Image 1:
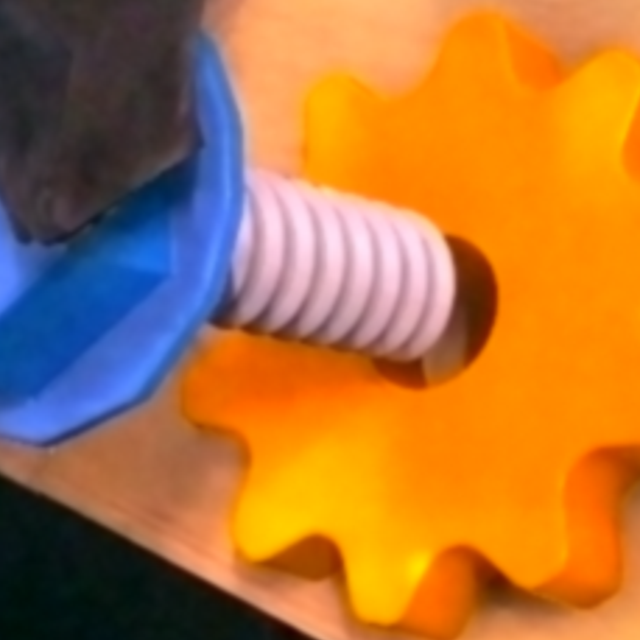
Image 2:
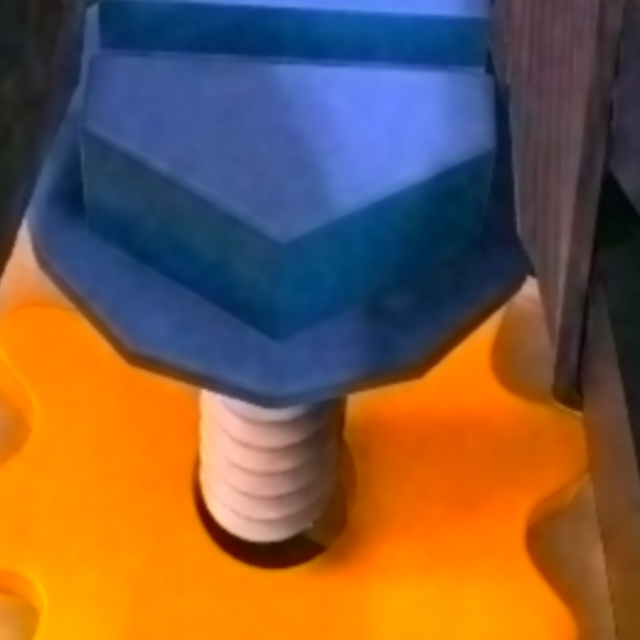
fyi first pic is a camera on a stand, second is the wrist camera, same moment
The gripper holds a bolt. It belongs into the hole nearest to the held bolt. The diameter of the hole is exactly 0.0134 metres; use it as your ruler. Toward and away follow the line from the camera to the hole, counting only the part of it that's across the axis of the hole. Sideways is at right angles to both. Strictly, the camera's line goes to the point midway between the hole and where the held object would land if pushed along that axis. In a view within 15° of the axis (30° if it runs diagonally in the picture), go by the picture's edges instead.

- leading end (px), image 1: (409, 295)
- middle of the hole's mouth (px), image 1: (428, 312)
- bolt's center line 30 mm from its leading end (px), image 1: (193, 245)
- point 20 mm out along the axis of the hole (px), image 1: (287, 243)
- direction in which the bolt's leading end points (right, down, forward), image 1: [0.62, 0.07, 0.78]
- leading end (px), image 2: (270, 472)
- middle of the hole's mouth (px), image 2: (275, 480)
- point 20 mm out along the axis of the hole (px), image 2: (288, 405)
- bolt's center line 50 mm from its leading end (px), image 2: (291, 119)
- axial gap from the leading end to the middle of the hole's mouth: 3.7 mm
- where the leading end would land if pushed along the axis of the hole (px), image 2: (268, 484)
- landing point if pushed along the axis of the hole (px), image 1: (434, 307)

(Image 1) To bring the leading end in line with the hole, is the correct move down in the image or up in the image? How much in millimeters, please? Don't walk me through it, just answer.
down, 0.6 mm

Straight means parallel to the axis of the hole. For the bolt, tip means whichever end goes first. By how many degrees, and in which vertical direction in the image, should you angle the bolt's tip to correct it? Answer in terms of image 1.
7° down

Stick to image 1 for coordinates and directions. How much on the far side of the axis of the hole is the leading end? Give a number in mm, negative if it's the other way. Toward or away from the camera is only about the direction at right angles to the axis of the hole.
-0.3

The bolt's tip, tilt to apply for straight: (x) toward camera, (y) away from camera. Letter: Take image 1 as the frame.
x
